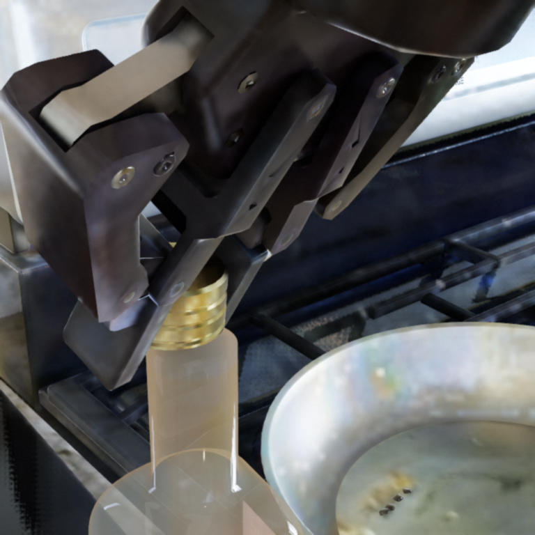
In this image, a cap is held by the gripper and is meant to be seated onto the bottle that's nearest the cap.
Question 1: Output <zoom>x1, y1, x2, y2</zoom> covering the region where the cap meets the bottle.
<zoom>40, 220, 260, 440</zoom>
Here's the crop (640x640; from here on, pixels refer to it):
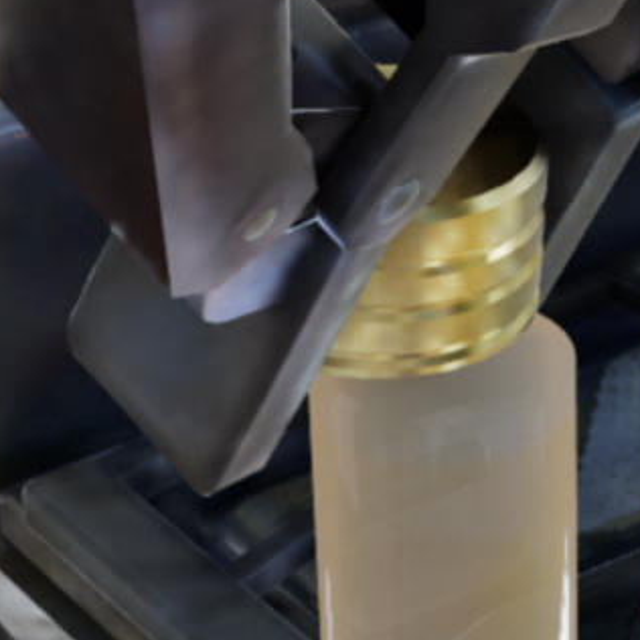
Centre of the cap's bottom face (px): (371, 292)
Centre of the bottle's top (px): (442, 358)
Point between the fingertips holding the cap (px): (301, 337)
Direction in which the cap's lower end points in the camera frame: [-0.08, 0.89, 0.45]
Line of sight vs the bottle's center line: 60°
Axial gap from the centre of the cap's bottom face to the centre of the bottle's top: 5.3 mm
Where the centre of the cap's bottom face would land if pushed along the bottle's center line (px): (373, 342)

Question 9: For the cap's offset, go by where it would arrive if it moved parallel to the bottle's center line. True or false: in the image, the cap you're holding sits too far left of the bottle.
True

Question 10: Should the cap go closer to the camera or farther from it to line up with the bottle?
Closer

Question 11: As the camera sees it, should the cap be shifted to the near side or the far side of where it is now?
the near side

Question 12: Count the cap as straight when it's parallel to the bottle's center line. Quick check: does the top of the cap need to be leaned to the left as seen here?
Yes.

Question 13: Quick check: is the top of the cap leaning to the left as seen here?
No.

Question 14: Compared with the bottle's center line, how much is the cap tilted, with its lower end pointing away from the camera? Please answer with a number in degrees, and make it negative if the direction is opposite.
+1
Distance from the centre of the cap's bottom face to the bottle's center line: 7.2 mm
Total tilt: 4°
